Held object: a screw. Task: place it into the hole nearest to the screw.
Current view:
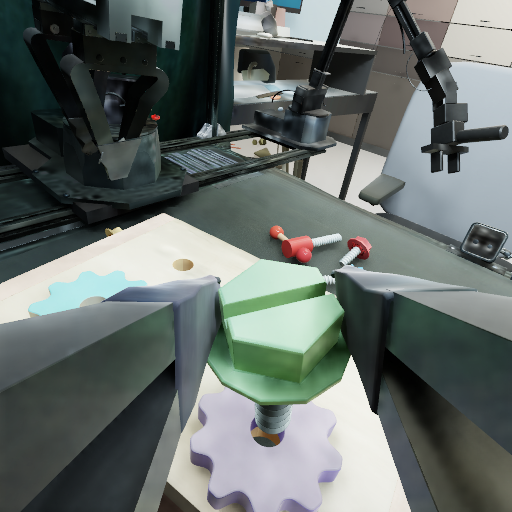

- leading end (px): [271, 417]
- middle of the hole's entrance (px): [267, 429]
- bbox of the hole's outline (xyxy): [250, 412, 284, 447]
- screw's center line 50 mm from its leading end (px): [275, 322]
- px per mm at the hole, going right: 2.9
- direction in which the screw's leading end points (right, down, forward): [0.01, 0.75, 0.66]
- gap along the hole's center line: 10.0 mm
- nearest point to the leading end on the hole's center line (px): [272, 413]
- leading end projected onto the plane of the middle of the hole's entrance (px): [266, 433]

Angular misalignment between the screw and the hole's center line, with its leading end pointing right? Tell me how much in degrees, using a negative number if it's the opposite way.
6

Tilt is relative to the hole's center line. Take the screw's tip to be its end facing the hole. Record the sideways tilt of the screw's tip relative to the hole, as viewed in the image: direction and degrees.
Right, 6°

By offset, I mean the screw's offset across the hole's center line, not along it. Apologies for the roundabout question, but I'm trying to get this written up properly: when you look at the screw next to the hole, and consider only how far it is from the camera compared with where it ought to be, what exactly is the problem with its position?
It's too close to the camera

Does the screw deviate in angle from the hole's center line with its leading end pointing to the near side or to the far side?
far side

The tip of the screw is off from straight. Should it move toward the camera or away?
toward
